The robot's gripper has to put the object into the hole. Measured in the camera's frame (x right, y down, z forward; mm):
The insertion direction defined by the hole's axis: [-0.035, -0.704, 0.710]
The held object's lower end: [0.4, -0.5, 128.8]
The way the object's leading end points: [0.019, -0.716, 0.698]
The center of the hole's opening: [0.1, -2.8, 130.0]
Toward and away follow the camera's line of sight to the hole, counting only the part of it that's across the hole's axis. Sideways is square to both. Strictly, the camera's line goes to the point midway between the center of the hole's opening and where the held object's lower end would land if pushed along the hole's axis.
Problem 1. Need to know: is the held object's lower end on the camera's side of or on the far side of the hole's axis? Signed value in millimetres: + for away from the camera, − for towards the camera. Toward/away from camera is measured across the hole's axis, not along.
0.7

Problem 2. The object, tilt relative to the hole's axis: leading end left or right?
right

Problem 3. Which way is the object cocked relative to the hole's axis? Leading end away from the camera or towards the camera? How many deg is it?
0.8° towards
